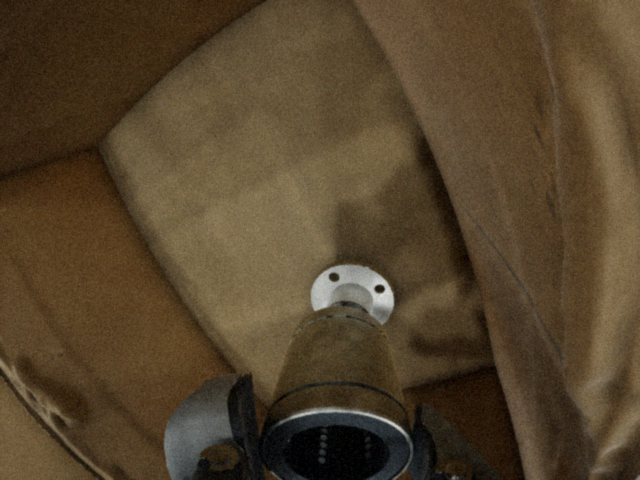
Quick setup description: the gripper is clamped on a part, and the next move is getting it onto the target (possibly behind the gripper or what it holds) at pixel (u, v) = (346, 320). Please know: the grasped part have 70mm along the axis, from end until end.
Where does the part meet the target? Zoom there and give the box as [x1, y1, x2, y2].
[270, 220, 530, 480]
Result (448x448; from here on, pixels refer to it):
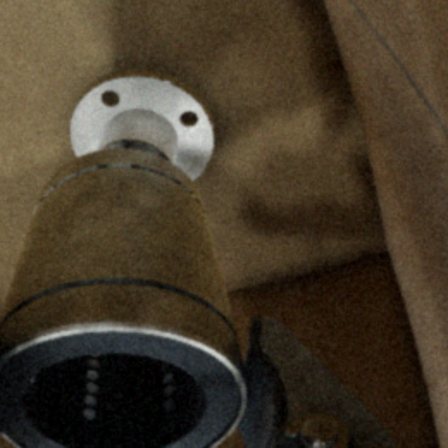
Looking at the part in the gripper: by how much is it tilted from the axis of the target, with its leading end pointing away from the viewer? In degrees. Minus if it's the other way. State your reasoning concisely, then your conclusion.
If it were straight, the part would be seen about 45° from end-on
It's seen about 33° from end-on
Its back end leans 45 - 33 = 12° toward the viewer, so its leading end points away from the viewer
Answer: 12
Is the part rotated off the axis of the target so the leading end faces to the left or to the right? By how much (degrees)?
left, 7°
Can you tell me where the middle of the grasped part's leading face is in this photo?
[119, 224]
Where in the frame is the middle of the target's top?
[132, 173]
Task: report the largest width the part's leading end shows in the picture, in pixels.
170 px
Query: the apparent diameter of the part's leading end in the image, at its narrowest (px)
140 px
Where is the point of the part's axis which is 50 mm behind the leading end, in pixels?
[116, 343]
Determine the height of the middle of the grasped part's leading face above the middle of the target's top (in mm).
27.1 mm
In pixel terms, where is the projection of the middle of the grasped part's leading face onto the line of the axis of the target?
[119, 227]
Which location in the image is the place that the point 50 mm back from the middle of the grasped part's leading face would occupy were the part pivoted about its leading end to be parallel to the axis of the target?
[81, 364]
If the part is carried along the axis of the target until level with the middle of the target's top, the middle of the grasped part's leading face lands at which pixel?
[132, 170]
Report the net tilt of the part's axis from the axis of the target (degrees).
14°
